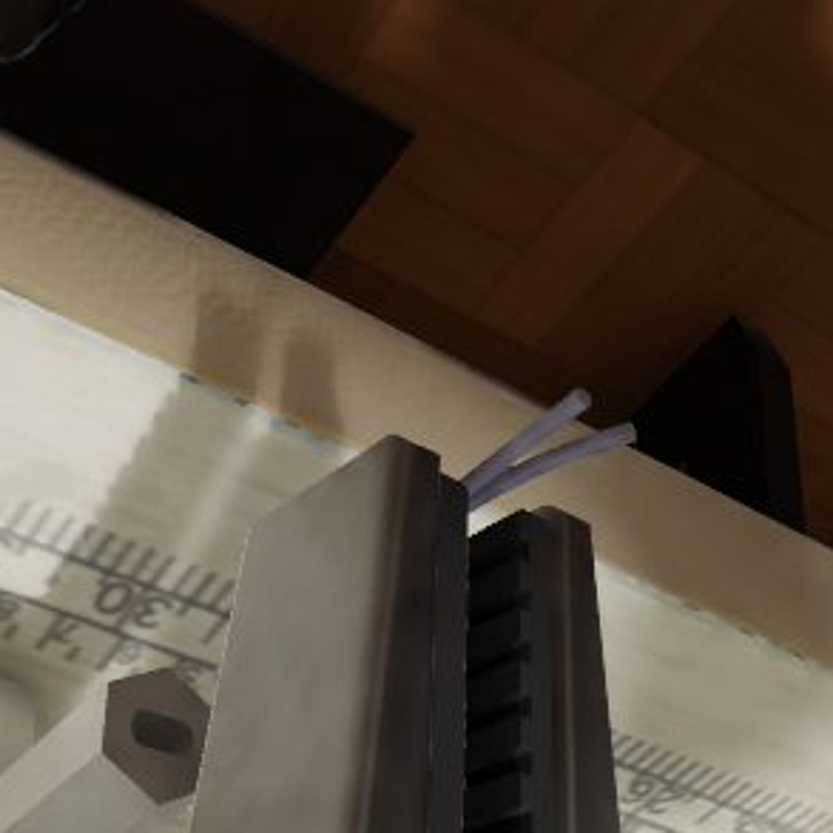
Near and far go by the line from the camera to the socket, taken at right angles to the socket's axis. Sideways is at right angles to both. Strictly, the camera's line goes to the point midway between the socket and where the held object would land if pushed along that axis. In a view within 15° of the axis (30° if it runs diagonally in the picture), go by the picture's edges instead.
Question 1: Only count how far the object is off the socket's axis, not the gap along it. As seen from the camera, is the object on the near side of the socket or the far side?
near
